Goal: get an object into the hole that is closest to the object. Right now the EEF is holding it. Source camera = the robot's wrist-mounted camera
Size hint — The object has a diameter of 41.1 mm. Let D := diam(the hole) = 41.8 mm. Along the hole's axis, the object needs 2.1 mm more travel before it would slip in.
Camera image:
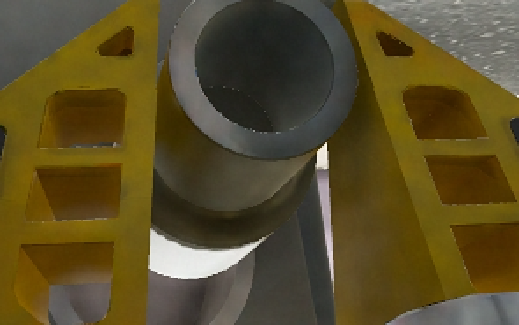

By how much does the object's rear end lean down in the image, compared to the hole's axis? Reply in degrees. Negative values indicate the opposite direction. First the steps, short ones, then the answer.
Leading end at x=190, y=190
50 mm back along its center line: x=226, y=129
If it were straight, that would be at x=240, y=123
The difference has a component of 7.6 px down in the image
At about 4.92 px/mm, that's 7.6 / 4.92 = 1.5 mm
Its rear end leans asin(1.5 / 50) = 2° that way, so its leading end points up in the image
So: 2
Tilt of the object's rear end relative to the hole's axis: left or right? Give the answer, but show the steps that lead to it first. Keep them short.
Leading end at x=190, y=190
50 mm back along its center line: x=226, y=129
If it were straight, that would be at x=240, y=123
The difference has a component of 14.1 px left
At about 5.02 px/mm, that's 14.1 / 5.02 = 2.8 mm
Its rear end leans asin(2.8 / 50) = 3° that way, so its leading end points right
So: Left
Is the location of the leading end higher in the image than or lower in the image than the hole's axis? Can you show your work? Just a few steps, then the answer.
Leading end at x=190, y=190, hole at x=151, y=253
Gap along the axis ≈ 2.1 mm
Pushed straight in, it lands at x=188, y=192
Its miss has a component of 63.1 px up in the image
Scale that way ≈ 4.19 px/mm
Offset = 63.1 / 4.19 = 15.1 mm
So: Higher
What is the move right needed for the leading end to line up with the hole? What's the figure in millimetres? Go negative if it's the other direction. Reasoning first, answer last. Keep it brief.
Leading end at x=190, y=190, hole at x=151, y=253
Gap along the axis ≈ 2.1 mm
Pushed straight in, it lands at x=188, y=192
Its miss has a component of 31.7 px right
Scale that way ≈ 4.07 px/mm
Offset = 31.7 / 4.07 = 7.8 mm
So: -7.8
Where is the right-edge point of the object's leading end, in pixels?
x=270, y=196
